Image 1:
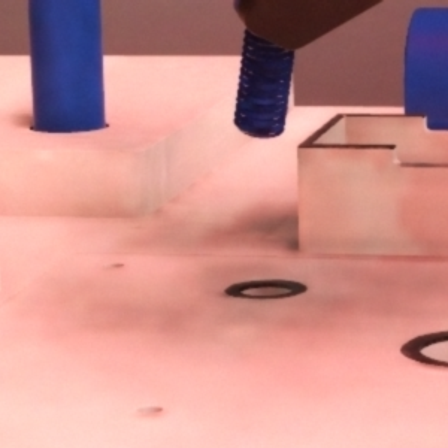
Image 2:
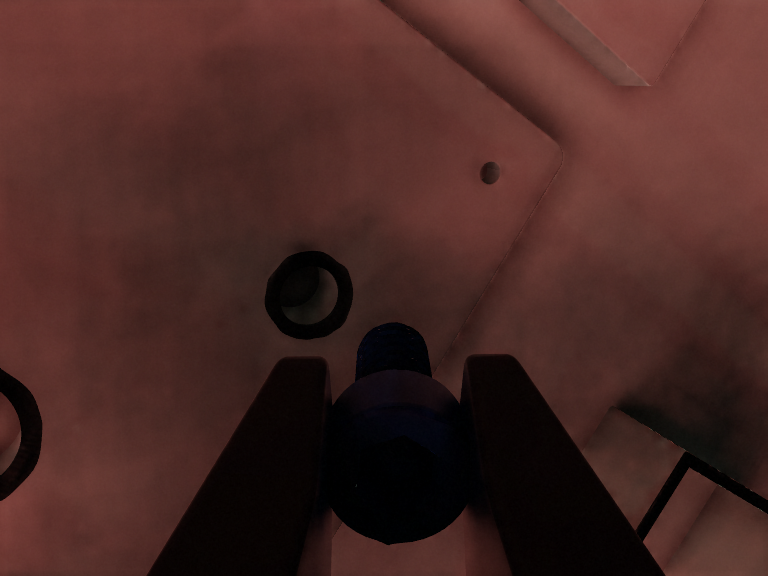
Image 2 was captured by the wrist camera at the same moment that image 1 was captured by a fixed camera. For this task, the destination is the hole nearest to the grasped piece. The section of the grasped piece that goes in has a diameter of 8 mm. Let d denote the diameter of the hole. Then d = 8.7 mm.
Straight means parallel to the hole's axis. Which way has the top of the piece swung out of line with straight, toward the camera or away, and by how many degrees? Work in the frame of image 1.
Toward the camera, 20°

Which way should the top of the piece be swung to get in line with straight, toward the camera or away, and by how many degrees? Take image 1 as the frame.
Away from the camera, 20°

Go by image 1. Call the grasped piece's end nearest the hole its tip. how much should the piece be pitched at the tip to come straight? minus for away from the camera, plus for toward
+20°

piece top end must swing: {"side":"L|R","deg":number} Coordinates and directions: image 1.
{"side":"L","deg":8}

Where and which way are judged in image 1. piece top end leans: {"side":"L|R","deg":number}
{"side":"R","deg":8}

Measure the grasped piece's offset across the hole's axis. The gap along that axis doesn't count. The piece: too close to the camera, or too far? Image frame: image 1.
Too far

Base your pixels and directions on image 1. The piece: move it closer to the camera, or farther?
Closer

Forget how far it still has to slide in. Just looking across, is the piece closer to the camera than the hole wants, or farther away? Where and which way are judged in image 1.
farther away
